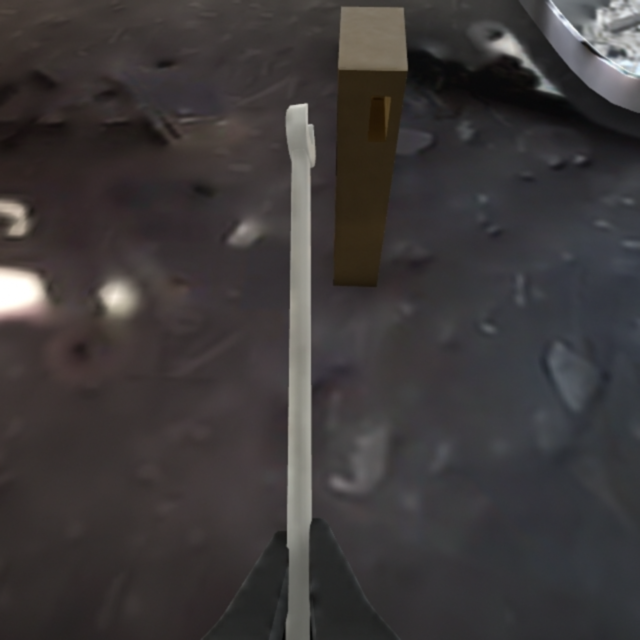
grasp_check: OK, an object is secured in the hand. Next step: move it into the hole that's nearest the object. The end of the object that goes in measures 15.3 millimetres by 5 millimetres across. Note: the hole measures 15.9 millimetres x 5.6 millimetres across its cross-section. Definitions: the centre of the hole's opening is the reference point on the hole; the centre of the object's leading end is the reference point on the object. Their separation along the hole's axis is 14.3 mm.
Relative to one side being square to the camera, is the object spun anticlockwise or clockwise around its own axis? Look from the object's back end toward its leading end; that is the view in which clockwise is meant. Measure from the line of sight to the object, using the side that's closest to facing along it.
Anticlockwise

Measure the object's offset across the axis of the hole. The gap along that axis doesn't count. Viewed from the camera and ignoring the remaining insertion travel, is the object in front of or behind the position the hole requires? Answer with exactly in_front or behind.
in_front

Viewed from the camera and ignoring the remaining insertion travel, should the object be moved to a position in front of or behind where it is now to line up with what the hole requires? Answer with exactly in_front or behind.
behind

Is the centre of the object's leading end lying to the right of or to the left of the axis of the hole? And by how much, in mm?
21.9 mm left

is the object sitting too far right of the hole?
no

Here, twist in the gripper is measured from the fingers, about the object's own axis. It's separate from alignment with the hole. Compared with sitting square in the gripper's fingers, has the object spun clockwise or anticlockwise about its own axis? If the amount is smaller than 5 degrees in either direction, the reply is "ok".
Anticlockwise

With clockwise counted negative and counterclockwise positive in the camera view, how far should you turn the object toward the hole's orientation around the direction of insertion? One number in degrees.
-9°

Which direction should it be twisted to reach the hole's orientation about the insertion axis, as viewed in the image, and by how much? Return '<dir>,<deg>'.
clockwise,9

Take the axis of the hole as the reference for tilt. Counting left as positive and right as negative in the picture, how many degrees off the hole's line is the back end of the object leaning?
-3°

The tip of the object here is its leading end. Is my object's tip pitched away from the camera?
No.

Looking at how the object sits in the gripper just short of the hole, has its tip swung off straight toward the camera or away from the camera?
Its tip has swung 10° toward the camera.

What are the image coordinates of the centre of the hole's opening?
(378, 120)

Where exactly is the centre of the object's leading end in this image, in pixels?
(301, 115)

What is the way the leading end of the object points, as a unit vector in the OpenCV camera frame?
[-0.01, -0.93, 0.37]

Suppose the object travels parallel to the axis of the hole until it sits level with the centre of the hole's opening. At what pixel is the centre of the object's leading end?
(304, 82)

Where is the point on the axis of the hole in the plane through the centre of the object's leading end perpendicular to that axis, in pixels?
(379, 152)

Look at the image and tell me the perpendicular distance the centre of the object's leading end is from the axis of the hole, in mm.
24.7
